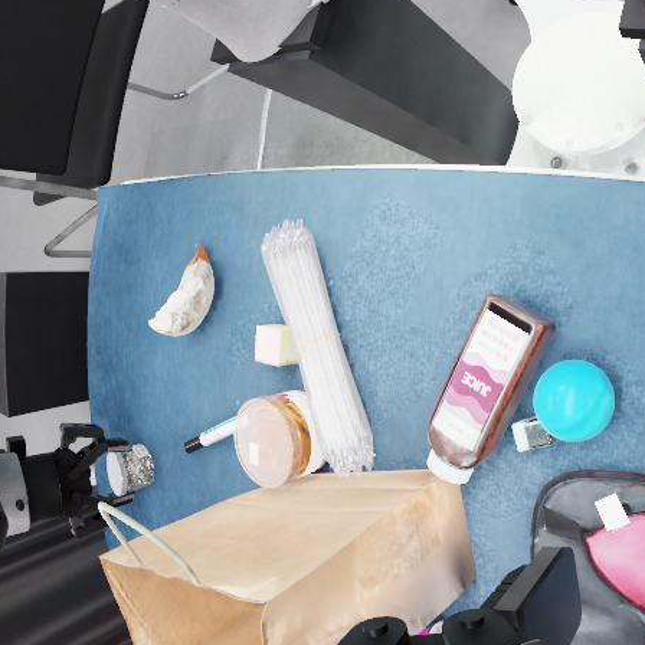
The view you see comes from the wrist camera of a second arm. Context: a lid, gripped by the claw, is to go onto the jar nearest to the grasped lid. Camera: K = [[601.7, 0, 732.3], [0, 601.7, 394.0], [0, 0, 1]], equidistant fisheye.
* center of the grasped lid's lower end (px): (119, 472)
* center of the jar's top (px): (125, 470)
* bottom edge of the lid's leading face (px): (124, 494)
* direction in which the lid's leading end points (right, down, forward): [0.18, -0.08, 0.98]
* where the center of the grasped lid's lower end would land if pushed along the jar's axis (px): (124, 470)
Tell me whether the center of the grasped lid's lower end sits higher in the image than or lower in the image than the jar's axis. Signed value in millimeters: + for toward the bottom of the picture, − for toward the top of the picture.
-1
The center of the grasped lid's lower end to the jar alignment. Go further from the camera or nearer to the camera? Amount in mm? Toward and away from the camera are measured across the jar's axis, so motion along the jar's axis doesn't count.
Can't tell exactly from this view: somewhere between 19 mm nearer and 0 mm. I'd look again from closer, or from another side.
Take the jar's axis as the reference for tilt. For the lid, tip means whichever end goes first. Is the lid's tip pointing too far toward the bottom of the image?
Yes
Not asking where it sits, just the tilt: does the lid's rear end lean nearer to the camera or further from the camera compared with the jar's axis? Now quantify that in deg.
further, 9 deg
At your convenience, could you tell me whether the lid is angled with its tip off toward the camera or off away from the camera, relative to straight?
Toward
